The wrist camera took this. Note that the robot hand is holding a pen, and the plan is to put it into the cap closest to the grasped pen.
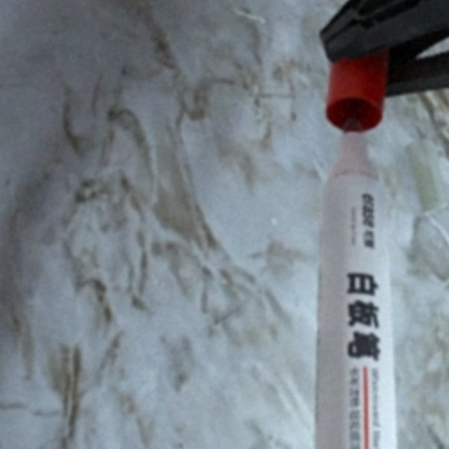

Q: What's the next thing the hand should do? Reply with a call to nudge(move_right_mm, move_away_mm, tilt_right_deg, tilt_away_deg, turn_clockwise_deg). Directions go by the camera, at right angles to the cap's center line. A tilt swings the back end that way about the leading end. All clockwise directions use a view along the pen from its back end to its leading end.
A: nudge(0.2, 0.5, -4, 7, 0)
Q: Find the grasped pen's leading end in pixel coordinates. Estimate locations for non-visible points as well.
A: [352, 121]
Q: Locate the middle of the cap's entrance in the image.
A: [353, 114]
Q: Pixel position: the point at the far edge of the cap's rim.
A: [352, 130]
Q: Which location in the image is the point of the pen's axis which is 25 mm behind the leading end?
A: [353, 190]
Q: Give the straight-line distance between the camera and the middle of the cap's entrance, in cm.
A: 15.8 cm
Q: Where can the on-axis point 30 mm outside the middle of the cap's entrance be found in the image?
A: [345, 205]
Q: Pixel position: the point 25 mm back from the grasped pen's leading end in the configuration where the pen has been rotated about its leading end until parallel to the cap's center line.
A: [345, 197]
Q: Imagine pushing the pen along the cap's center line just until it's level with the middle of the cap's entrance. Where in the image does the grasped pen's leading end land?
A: [353, 113]
